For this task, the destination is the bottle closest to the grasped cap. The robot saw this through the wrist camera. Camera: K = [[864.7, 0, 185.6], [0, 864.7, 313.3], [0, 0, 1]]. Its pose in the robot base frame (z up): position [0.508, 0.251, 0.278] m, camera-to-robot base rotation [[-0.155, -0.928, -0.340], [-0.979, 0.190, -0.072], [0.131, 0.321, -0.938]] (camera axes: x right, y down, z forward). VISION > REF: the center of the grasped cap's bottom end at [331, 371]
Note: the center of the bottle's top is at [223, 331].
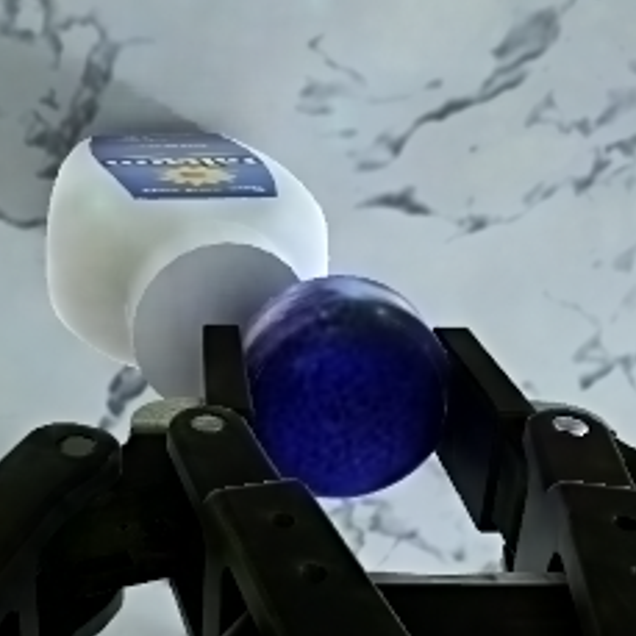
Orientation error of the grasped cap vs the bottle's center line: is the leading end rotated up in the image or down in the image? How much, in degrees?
up, 2°
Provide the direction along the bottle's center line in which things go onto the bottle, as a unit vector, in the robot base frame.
[0.00, 0.00, -1.00]
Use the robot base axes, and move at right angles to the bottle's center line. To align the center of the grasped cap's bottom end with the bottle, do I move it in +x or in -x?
+x
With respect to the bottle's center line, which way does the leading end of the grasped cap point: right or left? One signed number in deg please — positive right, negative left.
7
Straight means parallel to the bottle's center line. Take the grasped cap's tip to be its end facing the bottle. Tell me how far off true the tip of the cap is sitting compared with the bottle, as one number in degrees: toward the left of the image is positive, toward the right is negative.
-7°
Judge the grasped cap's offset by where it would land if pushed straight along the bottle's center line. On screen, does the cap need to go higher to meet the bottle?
Yes
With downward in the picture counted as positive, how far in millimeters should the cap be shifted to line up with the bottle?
-6.3 mm
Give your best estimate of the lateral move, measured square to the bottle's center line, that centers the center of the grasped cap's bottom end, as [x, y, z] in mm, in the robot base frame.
[9.4, 18.7, 0.0]
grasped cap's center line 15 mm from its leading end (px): [345, 407]
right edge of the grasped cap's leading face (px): [434, 371]
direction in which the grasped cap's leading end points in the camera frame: [-0.02, -0.36, 0.93]
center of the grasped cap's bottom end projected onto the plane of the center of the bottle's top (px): [320, 356]
